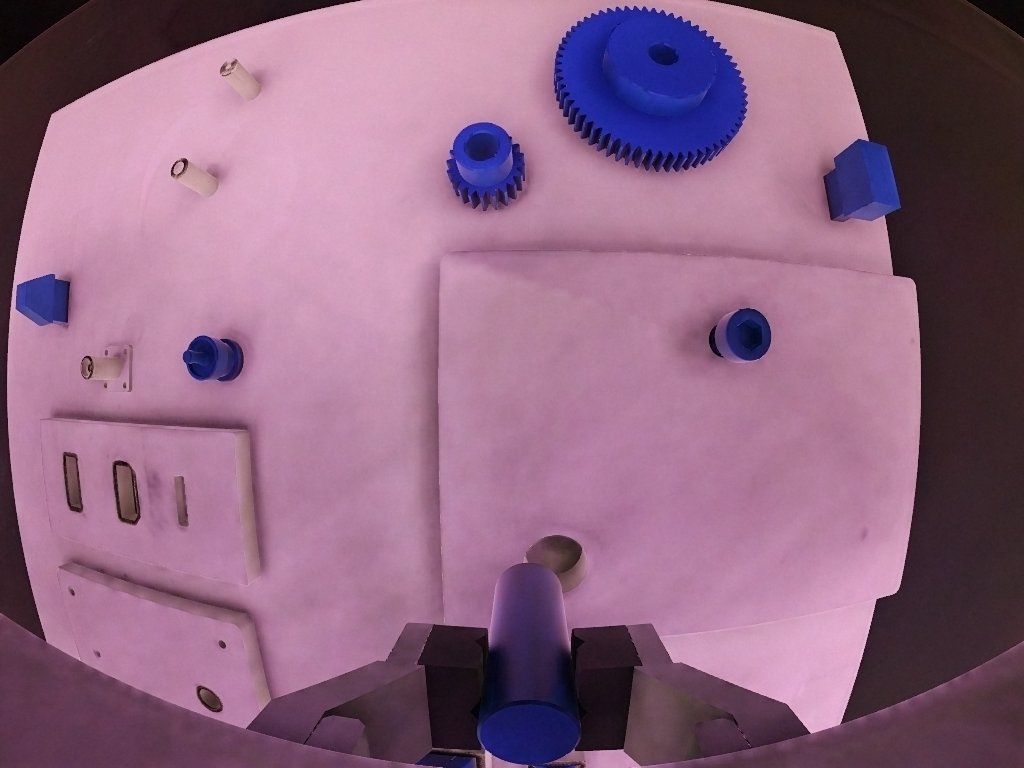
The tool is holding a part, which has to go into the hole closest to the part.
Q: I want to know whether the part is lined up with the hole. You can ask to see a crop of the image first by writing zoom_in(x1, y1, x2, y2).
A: zoom_in(360, 420, 670, 730)
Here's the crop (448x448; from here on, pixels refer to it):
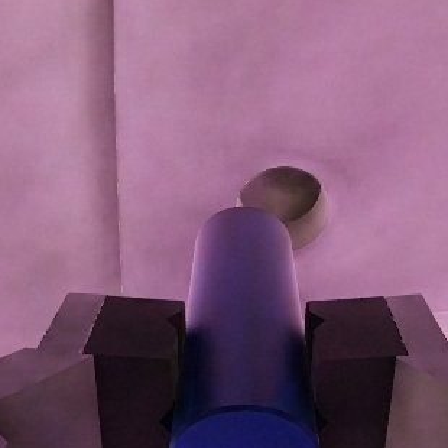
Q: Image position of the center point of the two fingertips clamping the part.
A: [245, 340]
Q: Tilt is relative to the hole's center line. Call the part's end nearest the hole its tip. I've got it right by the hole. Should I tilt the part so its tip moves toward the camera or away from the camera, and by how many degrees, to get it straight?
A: Tip away from the camera, 5°
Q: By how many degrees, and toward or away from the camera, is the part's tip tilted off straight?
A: 5 degrees, toward the camera.
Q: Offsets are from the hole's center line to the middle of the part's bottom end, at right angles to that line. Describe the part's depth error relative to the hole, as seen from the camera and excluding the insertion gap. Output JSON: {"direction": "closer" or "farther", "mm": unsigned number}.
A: {"direction": "farther", "mm": 2.0}
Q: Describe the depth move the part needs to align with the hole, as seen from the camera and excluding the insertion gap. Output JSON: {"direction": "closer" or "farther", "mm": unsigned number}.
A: {"direction": "closer", "mm": 2.0}
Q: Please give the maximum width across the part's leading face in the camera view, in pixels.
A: 96 px
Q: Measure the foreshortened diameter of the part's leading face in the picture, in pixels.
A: 80 px
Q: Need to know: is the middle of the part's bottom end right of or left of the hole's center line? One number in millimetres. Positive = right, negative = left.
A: -7.2
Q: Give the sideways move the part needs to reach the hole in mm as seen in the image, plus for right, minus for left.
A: +7.2 mm
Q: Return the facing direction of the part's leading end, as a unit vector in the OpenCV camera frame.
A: [0.03, -0.08, 1.00]
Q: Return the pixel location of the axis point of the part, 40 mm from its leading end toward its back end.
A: [243, 404]
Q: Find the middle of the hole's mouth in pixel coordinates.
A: [282, 210]
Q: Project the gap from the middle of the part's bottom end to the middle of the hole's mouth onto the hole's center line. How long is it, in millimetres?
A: 10.7 mm
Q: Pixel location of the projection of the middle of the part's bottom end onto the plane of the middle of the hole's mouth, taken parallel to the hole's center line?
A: [243, 222]
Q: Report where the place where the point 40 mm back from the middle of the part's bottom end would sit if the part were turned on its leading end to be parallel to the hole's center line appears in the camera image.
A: [242, 383]
